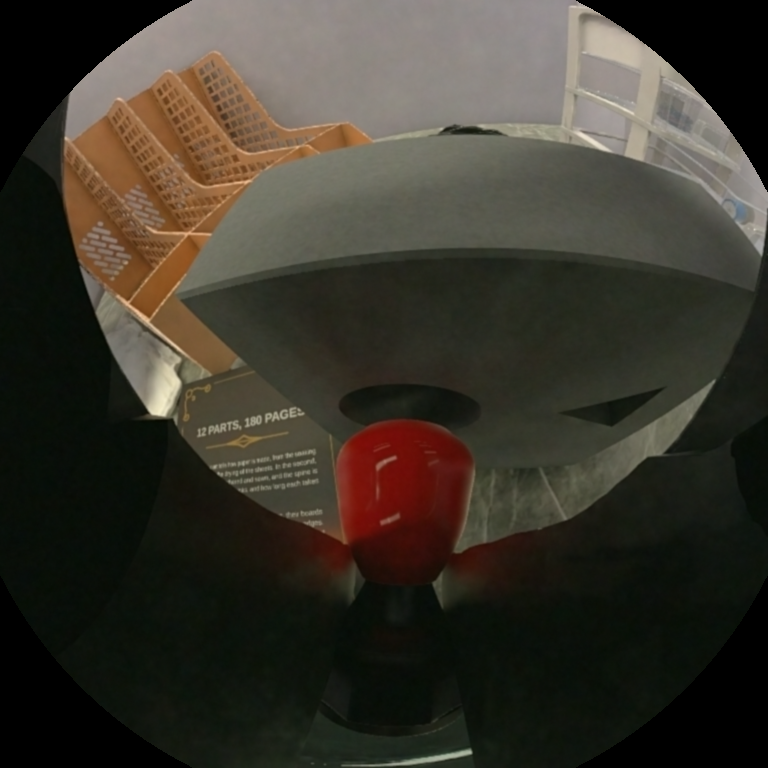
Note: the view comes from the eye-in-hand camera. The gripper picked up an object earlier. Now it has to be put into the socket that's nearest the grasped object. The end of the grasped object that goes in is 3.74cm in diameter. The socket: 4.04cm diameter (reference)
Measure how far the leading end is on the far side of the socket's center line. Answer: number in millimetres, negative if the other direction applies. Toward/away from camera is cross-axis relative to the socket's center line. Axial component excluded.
2.9
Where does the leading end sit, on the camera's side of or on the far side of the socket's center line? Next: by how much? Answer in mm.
Far side, 2.9 mm
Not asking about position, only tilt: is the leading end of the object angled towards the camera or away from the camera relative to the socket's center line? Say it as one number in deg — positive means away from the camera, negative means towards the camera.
5
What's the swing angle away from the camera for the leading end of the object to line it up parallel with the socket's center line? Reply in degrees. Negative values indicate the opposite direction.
-5
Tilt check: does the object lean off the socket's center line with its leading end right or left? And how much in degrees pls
Left, 1 degree
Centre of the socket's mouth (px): (409, 414)
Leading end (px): (407, 432)
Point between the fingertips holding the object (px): (402, 536)
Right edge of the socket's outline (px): (479, 417)
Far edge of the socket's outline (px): (408, 433)
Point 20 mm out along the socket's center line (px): (405, 485)
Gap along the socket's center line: 4.5 mm
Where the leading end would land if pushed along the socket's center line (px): (408, 417)
